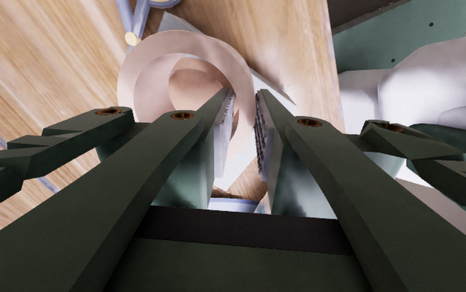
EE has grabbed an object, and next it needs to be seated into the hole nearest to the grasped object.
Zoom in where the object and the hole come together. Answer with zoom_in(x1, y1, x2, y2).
zoom_in(120, 0, 340, 220)
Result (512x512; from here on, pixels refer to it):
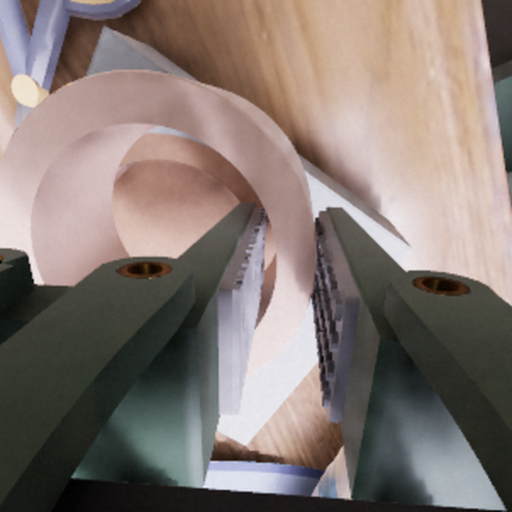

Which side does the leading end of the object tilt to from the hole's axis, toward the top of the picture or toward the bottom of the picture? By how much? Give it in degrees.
0°

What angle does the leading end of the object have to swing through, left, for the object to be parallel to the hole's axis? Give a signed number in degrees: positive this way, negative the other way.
0

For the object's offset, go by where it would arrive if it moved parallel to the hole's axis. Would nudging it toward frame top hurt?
Yes

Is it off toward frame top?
Yes

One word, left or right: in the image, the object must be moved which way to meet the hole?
left

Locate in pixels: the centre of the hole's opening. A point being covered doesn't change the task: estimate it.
[167, 262]

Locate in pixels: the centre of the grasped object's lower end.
[197, 217]

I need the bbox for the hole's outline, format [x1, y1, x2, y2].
[73, 159, 263, 346]

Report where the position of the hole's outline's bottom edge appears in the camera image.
[177, 346]

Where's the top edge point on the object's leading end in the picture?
[187, 83]

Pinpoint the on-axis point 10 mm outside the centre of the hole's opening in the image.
[161, 270]

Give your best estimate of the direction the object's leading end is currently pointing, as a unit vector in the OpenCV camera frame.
[0.08, -0.48, 0.88]

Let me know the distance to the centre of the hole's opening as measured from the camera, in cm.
18.6 cm

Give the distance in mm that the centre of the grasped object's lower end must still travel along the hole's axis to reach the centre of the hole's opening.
23.3 mm
